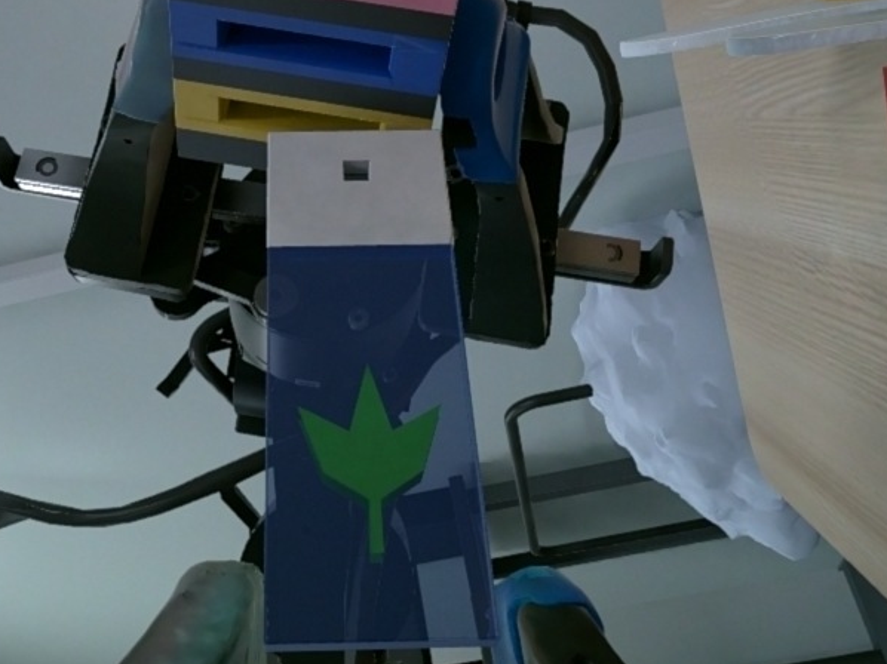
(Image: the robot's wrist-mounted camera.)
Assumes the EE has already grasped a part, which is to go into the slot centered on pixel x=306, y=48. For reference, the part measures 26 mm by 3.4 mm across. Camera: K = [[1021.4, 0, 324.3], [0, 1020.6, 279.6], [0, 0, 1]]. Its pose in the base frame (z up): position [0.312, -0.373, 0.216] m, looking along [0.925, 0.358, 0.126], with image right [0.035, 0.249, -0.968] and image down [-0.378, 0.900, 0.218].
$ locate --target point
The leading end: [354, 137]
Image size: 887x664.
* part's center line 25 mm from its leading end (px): [361, 269]
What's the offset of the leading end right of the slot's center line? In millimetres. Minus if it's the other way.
10
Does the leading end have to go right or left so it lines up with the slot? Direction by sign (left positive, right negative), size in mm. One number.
10
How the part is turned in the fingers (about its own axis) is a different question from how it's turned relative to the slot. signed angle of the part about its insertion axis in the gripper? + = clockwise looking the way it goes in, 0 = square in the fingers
+2°
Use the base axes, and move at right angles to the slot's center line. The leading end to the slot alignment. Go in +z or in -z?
+z
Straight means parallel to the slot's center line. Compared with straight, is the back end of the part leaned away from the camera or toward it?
Away from the camera
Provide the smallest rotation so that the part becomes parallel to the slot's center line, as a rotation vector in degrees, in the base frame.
[5, 8, 6]
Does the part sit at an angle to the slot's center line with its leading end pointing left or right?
left
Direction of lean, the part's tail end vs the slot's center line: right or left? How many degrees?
11° right
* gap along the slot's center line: 14 mm
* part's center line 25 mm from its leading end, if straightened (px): [327, 260]
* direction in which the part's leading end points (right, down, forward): [-0.02, -0.82, 0.58]
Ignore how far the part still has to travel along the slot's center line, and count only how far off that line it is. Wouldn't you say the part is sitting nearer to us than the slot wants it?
No
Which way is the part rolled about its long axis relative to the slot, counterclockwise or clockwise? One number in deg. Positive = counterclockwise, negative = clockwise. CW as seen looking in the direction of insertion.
4
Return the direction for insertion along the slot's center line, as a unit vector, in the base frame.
[0.87, -0.43, -0.25]
